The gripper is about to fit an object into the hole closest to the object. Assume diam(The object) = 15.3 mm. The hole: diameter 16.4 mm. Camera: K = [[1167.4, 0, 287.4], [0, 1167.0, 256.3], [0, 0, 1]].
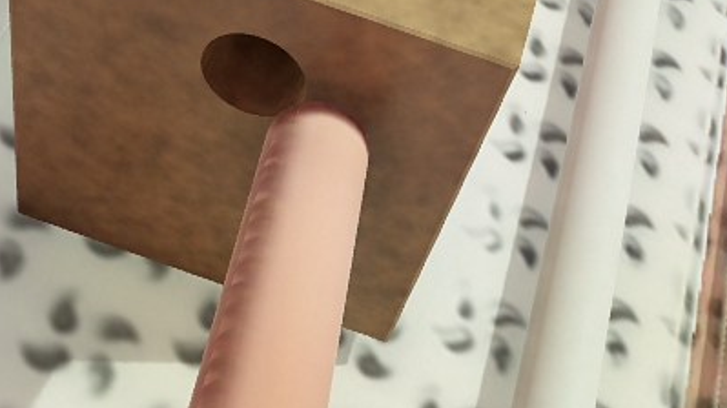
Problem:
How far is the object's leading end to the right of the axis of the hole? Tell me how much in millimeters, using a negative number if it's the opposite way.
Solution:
13

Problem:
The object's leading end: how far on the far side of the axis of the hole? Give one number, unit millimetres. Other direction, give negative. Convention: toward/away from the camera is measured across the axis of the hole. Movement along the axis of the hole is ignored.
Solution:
2

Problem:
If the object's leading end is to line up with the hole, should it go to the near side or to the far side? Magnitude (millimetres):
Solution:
near side, 2 mm

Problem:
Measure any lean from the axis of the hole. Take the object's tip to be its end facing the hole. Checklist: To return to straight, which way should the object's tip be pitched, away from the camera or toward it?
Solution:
The tip should be pitched 14.8° toward the camera.

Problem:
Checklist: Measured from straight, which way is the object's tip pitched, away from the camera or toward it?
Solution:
The tip is pitched 14.8° away from the camera.

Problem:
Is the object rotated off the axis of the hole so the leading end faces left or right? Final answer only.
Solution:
left
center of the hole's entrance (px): (253, 76)
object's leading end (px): (317, 145)
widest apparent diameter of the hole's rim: 111 px
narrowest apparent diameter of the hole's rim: 75 px
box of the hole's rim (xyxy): [200, 33, 306, 116]
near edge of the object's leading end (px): (335, 104)
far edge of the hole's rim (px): (240, 110)
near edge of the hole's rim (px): (266, 39)
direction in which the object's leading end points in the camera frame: [0.15, -0.64, 0.76]

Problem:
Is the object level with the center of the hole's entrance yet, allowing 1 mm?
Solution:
no
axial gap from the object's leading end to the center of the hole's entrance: 6 mm
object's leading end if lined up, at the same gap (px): (241, 102)
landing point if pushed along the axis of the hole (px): (327, 119)
